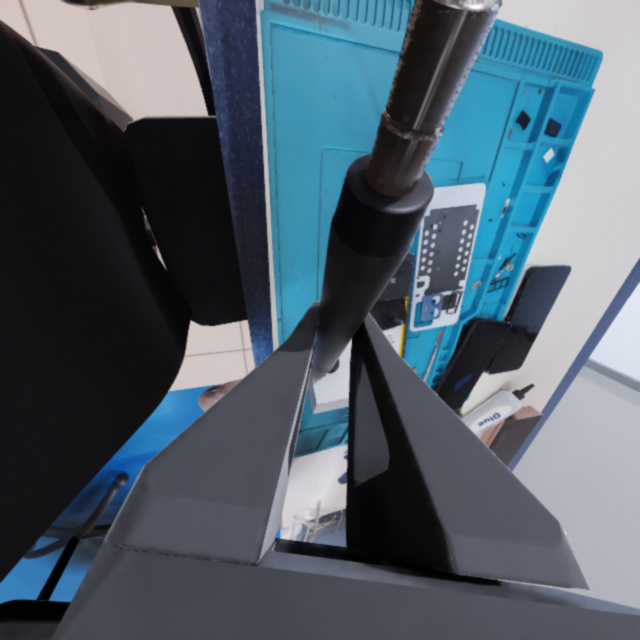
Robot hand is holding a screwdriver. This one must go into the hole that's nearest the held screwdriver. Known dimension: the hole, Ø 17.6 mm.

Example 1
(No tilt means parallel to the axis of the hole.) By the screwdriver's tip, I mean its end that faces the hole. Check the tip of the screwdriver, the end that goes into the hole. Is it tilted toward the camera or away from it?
Away from it
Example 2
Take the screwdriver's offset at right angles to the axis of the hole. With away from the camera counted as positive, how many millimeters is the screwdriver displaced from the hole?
-2.4 mm
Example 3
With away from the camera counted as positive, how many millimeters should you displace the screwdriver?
2.4 mm
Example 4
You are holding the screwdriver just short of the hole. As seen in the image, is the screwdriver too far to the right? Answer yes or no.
No
